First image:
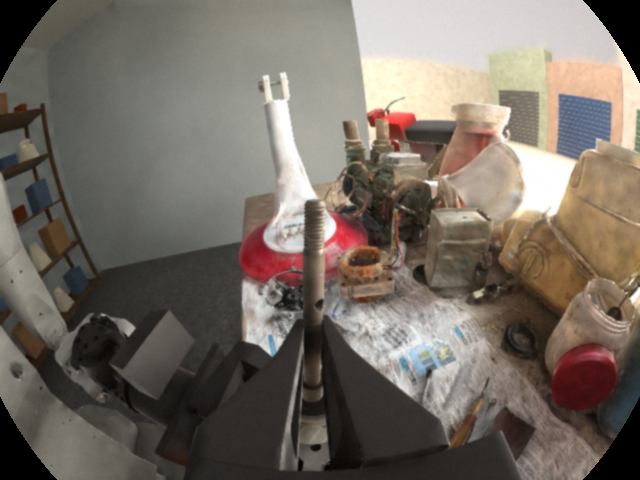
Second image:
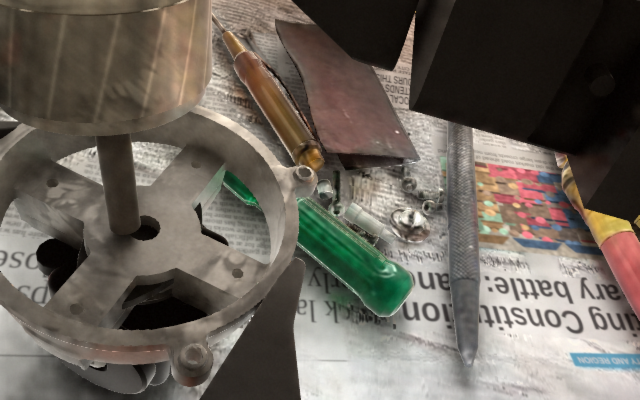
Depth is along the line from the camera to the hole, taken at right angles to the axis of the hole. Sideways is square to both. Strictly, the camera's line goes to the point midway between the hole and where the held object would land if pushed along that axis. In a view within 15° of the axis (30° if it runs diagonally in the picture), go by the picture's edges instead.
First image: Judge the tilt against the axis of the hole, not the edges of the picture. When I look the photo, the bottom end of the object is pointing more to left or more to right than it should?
left

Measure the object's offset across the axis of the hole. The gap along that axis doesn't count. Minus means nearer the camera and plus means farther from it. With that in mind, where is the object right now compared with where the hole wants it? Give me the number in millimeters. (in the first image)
+4.8 mm

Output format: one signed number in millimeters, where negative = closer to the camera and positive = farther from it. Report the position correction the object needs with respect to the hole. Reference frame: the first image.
-4.8

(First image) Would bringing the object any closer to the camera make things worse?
No

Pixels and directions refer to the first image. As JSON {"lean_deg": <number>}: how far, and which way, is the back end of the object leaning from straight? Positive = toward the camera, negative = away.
{"lean_deg": -5}
